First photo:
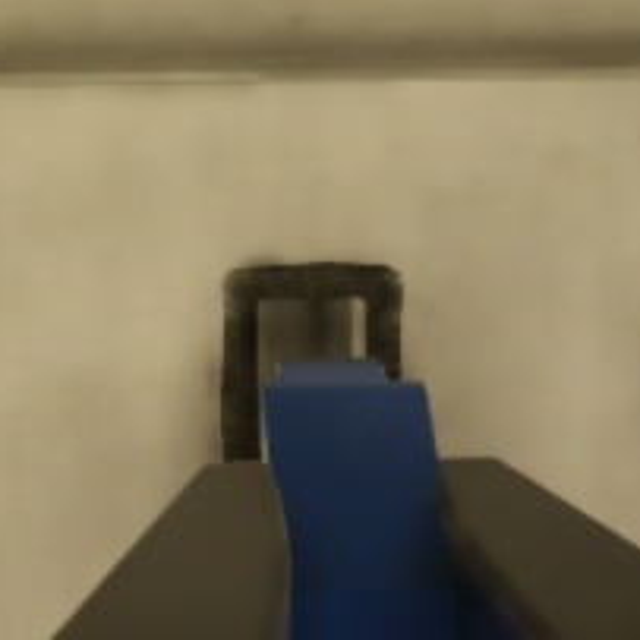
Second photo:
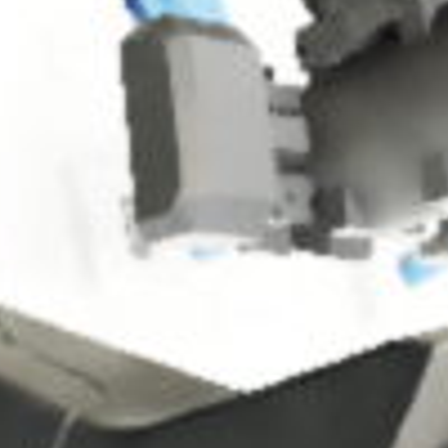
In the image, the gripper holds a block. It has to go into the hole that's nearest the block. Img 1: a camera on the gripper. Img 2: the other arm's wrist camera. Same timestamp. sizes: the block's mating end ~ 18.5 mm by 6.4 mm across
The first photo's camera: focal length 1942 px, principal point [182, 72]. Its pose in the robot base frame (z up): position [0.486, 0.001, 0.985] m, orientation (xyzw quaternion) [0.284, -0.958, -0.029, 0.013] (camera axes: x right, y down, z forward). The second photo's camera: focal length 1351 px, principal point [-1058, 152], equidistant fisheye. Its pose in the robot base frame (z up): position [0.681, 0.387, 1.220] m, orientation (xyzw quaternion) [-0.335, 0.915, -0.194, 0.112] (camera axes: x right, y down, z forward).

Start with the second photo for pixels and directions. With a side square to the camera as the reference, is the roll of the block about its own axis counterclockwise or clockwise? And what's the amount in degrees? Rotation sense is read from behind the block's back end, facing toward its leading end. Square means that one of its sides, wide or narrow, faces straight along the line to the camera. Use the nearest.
Unclear from this view: probably between 49 degrees clockwise and 15 degrees clockwise. A closer look or another angle would help.
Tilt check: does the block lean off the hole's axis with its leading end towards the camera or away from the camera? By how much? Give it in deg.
2 degrees away
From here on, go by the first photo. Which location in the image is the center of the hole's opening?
[312, 441]
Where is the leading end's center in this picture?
[329, 499]
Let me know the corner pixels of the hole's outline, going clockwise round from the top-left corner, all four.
[255, 298], [368, 297], [369, 582], [257, 583]
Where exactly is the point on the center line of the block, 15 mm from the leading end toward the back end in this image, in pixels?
[350, 592]
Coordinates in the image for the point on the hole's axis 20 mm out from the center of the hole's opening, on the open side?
[338, 530]
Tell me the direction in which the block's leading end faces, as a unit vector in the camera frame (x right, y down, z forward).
[-0.01, -0.13, 0.99]
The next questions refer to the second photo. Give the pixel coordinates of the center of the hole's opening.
[136, 228]
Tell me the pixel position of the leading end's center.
[150, 224]
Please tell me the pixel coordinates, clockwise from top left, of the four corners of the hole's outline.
[124, 203], [137, 204], [147, 253], [134, 252]
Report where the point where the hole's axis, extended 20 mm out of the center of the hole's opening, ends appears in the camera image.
[168, 206]
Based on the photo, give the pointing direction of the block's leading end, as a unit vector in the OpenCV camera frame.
[0.09, 0.37, 0.92]
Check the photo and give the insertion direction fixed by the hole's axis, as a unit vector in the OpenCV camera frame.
[0.08, 0.43, 0.90]
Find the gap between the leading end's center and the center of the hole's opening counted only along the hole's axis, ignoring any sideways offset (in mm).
7.6
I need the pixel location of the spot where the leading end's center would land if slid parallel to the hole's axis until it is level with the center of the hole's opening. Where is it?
[137, 232]
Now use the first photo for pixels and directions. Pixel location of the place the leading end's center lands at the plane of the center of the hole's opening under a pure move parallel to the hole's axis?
[319, 467]
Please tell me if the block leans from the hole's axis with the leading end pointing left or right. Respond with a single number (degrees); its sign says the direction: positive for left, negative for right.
-1
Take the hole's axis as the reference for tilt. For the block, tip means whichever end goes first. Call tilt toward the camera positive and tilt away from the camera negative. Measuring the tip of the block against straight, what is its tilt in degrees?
+3°
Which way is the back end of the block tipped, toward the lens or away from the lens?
Away from the lens
